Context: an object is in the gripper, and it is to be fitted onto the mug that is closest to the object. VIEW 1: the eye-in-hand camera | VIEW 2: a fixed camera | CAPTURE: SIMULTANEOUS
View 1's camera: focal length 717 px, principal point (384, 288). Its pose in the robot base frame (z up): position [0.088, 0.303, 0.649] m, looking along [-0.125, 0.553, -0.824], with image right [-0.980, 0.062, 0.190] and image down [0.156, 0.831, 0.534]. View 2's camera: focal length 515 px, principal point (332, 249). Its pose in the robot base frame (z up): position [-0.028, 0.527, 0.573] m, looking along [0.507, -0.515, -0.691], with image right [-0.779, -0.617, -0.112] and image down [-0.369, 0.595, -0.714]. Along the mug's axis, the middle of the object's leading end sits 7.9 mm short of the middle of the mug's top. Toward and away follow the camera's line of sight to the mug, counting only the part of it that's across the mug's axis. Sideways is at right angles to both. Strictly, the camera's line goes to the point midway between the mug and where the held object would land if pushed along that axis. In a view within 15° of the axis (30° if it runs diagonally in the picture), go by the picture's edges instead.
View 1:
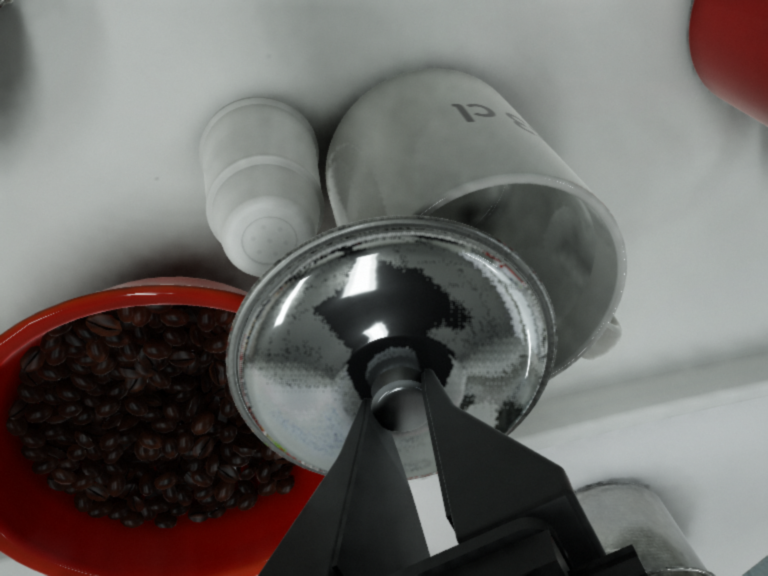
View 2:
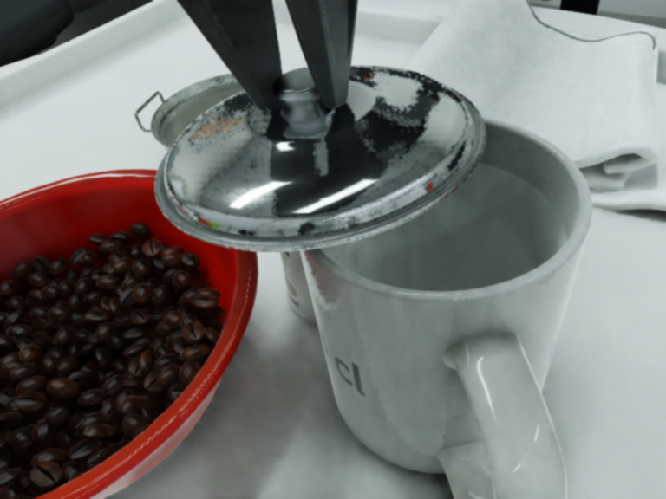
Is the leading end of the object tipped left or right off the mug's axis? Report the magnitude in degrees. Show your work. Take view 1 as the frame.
Leading end at (394, 361)
20 mm back along its center line: (403, 408)
If it were straight, that would be at (409, 408)
The difference has a component of 5.5 px left
At about 3.77 px/mm, that's 5.5 / 3.77 = 1.5 mm
Its rear end leans asin(1.5 / 20) = 4° that way, so its leading end points right
=> Right, 4°
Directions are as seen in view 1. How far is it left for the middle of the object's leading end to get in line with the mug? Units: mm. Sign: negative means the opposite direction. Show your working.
Leading end at (394, 361), mug at (500, 300)
Gap along the axis ≈ 7.9 mm
Pushed straight on, it lands at (389, 345)
Its miss has a component of 119.9 px left
Scale that way ≈ 3.39 px/mm
Offset = 119.9 / 3.39 = 35.4 mm
=> -35.4
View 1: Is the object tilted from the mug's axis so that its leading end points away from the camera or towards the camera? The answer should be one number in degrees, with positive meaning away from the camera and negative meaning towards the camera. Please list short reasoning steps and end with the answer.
Leading end at (394, 361)
20 mm back along its center line: (403, 408)
If it were straight, that would be at (409, 408)
The difference has a component of 2.2 px towards the camera
At about 2.78 px/mm, that's 2.2 / 2.78 = 0.8 mm
Its rear end leans asin(0.8 / 20) = 2° that way, so its leading end points away from the camera
=> 2
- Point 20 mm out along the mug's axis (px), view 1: (523, 340)
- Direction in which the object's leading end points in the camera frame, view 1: [-0.11, -0.53, 0.84]
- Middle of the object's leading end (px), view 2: (316, 146)
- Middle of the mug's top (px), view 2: (436, 186)
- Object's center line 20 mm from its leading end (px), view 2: (302, 80)
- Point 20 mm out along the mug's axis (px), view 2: (438, 122)
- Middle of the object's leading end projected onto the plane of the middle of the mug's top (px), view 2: (320, 168)
